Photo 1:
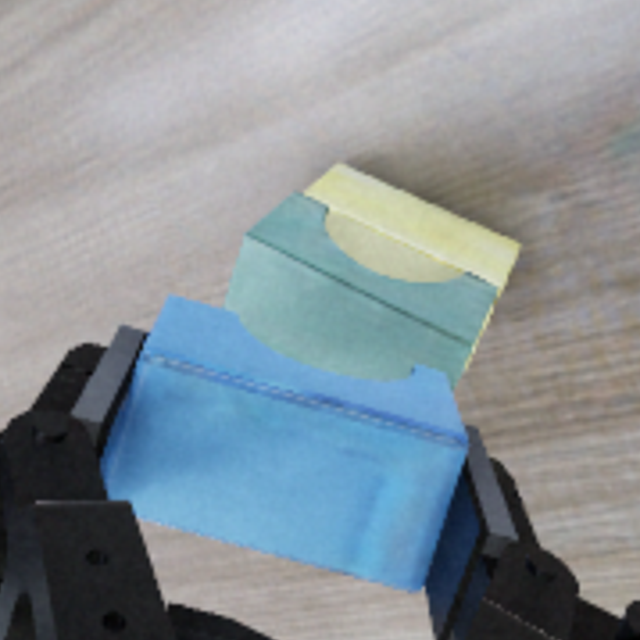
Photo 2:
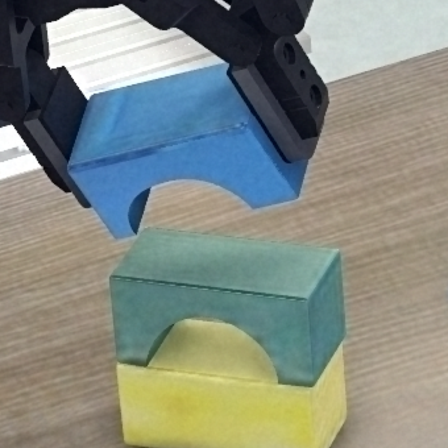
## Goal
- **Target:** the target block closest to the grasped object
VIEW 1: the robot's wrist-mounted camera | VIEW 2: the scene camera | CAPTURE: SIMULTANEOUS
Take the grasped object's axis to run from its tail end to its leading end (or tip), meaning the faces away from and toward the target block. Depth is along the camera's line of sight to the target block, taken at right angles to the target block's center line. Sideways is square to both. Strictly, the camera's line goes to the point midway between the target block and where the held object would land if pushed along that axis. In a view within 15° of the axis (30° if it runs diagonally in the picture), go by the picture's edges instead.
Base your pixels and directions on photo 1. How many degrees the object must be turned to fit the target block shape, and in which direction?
2° clockwise
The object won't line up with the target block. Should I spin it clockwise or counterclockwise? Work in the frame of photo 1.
Spin it 2° clockwise.
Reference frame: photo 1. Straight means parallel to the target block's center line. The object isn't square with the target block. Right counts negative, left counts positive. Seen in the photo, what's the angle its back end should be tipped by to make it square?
15°
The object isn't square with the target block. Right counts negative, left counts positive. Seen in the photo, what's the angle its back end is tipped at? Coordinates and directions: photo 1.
-15°
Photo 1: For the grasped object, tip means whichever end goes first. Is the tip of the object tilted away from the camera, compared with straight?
Yes
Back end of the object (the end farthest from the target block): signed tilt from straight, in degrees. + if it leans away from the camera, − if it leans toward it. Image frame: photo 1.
-23°
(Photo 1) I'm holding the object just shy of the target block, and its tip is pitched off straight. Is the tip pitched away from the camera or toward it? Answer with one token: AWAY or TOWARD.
AWAY
